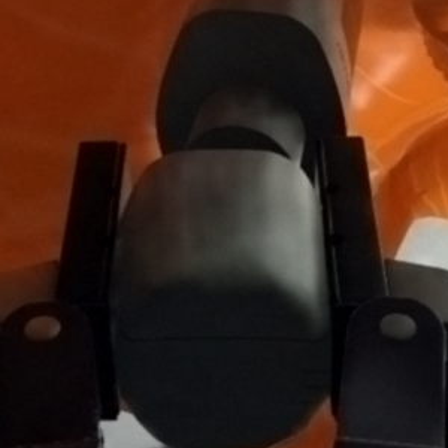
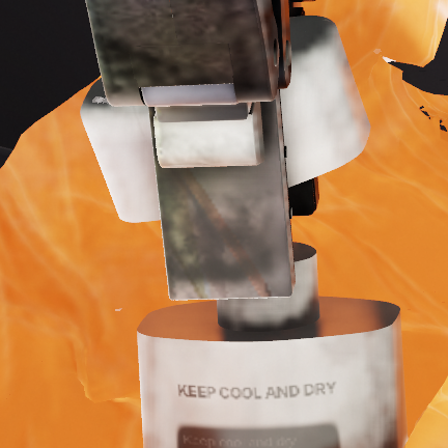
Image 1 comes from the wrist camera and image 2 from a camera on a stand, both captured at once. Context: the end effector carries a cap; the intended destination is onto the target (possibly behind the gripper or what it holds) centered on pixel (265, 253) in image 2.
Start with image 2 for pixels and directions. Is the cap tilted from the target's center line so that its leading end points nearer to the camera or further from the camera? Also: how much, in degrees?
7° further
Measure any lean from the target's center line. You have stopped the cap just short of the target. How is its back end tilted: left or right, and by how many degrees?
Left, 16°
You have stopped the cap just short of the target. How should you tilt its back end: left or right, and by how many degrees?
Right, 16°
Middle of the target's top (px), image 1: [237, 173]
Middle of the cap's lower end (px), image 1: [223, 247]
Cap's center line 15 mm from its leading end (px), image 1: [224, 338]
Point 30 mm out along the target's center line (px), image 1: [201, 306]
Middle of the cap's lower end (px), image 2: [245, 171]
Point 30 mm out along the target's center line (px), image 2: [255, 83]
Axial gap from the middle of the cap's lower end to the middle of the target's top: 1.46 cm
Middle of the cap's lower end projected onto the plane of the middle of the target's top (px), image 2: [250, 253]
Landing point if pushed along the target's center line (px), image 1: [239, 187]
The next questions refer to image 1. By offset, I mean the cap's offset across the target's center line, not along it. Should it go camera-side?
Yes.
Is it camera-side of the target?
No.
